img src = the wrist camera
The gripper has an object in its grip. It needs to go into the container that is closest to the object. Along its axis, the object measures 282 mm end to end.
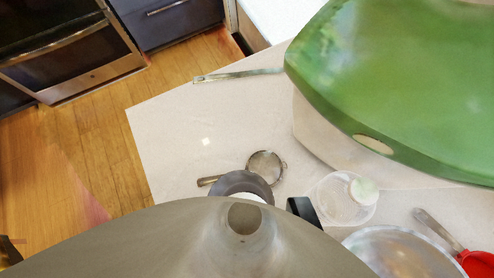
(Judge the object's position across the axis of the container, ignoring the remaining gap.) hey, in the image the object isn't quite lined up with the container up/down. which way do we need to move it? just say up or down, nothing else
up
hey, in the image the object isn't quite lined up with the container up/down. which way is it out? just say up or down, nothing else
down
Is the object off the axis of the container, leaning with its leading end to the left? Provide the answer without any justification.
Yes
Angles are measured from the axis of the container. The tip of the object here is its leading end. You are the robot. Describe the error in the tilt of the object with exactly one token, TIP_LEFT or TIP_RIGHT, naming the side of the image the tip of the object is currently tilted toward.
TIP_LEFT
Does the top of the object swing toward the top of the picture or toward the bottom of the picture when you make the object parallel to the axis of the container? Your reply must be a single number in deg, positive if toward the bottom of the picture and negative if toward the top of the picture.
-6
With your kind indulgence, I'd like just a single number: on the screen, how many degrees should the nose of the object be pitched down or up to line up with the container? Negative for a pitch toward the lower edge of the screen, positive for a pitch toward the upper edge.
-6°
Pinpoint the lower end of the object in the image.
[245, 214]
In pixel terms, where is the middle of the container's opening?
[240, 204]
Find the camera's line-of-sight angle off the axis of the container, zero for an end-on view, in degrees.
7 degrees
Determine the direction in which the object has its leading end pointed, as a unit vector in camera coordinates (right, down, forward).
[-0.01, 0.28, 0.96]
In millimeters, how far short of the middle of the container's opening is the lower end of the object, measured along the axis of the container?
Can't tell exactly when looking along the axis: about 0 to 14 mm. A look from the side would help.
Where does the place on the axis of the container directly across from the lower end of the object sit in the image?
[239, 203]
